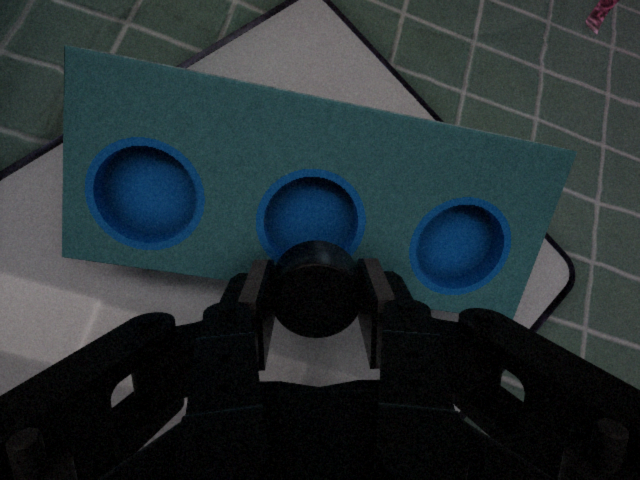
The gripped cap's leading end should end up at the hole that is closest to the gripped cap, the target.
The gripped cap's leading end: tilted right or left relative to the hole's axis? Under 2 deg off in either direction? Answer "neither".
Right
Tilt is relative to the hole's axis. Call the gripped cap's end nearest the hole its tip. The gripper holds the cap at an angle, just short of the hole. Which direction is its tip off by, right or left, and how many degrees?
Right, 4 degrees
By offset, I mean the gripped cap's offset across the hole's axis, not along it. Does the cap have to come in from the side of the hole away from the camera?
Yes
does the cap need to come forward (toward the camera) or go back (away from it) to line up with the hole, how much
forward, 19 mm
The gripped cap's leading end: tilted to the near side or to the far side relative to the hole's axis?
Near side
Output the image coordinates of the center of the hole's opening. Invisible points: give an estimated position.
[311, 223]
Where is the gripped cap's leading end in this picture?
[315, 278]
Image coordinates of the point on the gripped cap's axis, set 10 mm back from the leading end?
[316, 292]
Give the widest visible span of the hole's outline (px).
95 px
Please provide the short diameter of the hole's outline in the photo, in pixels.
90 px
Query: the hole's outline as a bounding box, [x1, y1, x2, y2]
[263, 176, 357, 266]
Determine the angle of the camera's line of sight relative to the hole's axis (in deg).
18 deg
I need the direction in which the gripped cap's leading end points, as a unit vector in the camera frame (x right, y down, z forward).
[-0.03, -0.42, 0.91]
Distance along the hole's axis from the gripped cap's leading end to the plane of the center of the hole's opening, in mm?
4 mm
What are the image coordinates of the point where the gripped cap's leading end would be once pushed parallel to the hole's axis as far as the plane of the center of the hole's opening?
[314, 273]
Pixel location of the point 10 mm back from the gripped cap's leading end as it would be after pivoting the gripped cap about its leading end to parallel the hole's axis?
[318, 290]
